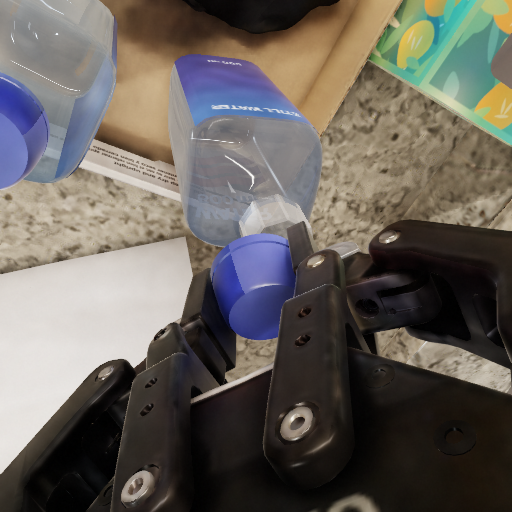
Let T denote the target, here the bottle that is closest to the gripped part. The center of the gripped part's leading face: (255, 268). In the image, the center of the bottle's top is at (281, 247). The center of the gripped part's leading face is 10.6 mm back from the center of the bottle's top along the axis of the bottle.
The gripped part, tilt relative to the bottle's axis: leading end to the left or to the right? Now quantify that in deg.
Right, 2°
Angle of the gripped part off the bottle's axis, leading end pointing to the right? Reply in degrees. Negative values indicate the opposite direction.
+2
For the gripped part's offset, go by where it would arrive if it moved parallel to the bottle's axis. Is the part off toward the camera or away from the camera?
toward the camera
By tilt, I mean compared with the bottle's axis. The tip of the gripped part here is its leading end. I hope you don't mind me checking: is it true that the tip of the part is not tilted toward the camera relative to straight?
No
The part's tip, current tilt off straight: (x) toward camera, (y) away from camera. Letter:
x
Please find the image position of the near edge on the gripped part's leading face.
(241, 235)
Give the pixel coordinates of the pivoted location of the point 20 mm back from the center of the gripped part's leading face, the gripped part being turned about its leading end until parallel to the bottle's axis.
(268, 306)
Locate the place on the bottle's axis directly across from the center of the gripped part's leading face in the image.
(289, 264)
